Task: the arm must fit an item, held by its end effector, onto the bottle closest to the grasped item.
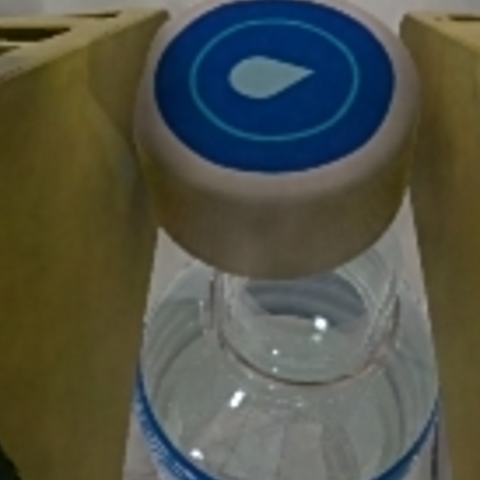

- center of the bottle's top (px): (315, 255)
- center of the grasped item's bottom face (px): (275, 164)
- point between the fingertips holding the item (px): (276, 64)
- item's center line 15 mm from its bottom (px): (274, 76)
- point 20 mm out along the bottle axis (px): (333, 174)
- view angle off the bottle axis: 30°
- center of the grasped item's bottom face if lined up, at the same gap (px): (336, 161)
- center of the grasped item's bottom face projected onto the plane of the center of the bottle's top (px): (265, 259)
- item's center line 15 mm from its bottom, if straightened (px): (285, 75)
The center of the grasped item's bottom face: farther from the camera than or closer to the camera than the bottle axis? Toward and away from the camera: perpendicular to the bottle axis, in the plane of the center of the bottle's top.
closer
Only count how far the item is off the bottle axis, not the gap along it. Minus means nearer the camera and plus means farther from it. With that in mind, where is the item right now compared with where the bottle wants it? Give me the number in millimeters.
-2 mm
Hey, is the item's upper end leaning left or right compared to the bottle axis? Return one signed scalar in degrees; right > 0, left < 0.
-4
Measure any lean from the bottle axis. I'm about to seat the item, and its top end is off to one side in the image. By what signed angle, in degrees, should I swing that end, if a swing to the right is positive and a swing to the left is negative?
4°
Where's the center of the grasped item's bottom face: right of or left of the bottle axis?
left
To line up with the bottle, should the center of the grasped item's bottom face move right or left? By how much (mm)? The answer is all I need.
right, 7 mm
